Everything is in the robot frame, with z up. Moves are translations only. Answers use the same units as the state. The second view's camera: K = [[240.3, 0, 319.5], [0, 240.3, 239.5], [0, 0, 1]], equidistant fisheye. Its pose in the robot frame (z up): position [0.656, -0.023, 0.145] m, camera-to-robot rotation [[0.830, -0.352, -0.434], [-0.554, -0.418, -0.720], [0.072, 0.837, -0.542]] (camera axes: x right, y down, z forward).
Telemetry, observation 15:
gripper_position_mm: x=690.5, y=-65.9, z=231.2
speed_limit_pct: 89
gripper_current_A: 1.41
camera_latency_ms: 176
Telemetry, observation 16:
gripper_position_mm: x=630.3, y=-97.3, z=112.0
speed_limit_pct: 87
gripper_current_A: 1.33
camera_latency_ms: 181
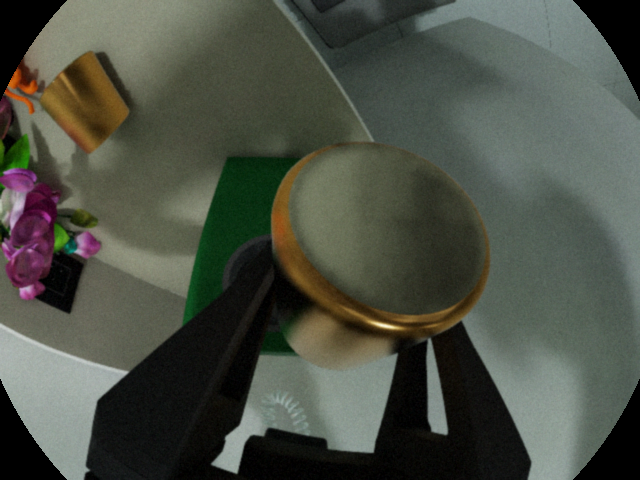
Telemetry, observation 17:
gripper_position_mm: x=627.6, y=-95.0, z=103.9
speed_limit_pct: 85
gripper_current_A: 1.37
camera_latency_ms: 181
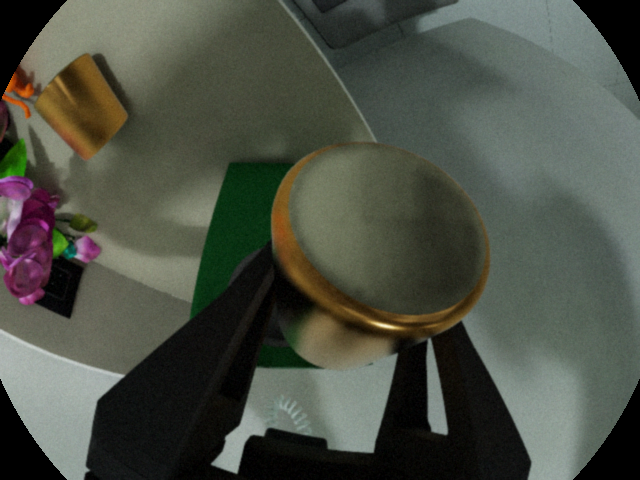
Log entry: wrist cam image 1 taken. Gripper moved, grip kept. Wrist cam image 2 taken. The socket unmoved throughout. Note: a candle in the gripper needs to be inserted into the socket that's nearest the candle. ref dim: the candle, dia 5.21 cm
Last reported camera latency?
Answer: 181 ms
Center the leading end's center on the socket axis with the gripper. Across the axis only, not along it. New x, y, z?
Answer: x=608.7, y=-78.9, z=84.5
